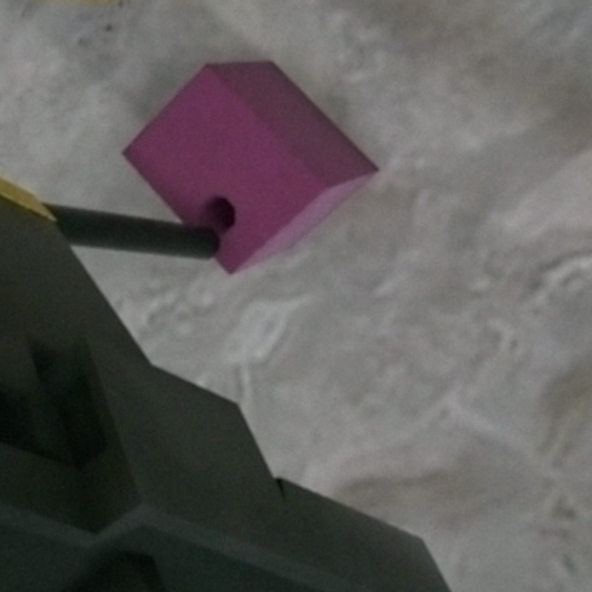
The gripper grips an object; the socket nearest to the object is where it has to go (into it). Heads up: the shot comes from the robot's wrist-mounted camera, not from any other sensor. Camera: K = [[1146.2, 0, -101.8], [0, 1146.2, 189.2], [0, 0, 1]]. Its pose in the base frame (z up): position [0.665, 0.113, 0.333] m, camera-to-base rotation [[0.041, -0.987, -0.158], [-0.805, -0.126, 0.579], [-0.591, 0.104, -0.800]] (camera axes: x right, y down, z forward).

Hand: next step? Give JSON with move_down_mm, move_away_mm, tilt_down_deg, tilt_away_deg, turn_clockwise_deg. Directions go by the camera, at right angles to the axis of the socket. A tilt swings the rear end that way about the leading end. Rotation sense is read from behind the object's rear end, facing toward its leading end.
{"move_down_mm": -5.9, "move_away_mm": -4.2, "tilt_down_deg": 14, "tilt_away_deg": -4, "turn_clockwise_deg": 0}
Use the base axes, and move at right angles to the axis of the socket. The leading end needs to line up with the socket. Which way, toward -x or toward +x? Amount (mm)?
7.2 mm +x
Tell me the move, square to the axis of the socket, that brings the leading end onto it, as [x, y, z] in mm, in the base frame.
[7.2, -1.0, 0.0]
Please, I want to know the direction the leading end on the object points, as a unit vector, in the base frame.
[-0.18, -0.17, -0.97]
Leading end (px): [208, 244]
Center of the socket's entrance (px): [216, 215]
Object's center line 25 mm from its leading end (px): [153, 236]
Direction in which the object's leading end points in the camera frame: [0.70, 0.10, 0.71]
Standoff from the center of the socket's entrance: 1.0 mm
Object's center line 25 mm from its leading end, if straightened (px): [167, 259]
